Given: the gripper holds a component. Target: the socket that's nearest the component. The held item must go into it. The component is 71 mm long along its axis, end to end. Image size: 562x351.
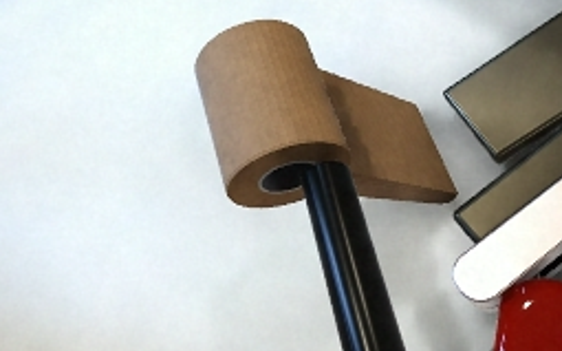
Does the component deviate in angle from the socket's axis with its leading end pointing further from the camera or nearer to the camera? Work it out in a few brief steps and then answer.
Leading end at [324, 173]
20 mm back along its center line: [354, 281]
If it were straight, that would be at [363, 282]
The difference has a component of 2.7 px nearer to the camera
At about 1.62 px/mm, that's 2.7 / 1.62 = 1.7 mm
Its tail end leans asin(1.7 / 20) = 5° that way, so its leading end points further from the camera
Final answer: Further
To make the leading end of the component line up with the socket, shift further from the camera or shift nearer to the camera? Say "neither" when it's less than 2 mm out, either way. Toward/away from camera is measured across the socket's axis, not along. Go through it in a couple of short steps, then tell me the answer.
Leading end at [324, 173], socket at [290, 177]
Gap along the axis ≈ 3.0 mm
Pushed straight in, it lands at [319, 158]
Its miss has a component of 8.4 px nearer to the camera
Scale that way ≈ 2.45 px/mm
Offset = 8.4 / 2.45 = 3.4 mm
Final answer: Further
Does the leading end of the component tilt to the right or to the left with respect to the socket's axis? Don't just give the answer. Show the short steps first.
Leading end at [324, 173]
20 mm back along its center line: [354, 281]
If it were straight, that would be at [363, 282]
The difference has a component of 8.5 px to the left
At about 6.4 px/mm, that's 8.5 / 6.4 = 1.3 mm
Its tail end leans asin(1.3 / 20) = 4° that way, so its leading end points to the right
Final answer: Right
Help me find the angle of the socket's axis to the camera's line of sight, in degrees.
65
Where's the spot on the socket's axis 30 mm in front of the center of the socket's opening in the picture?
[343, 342]
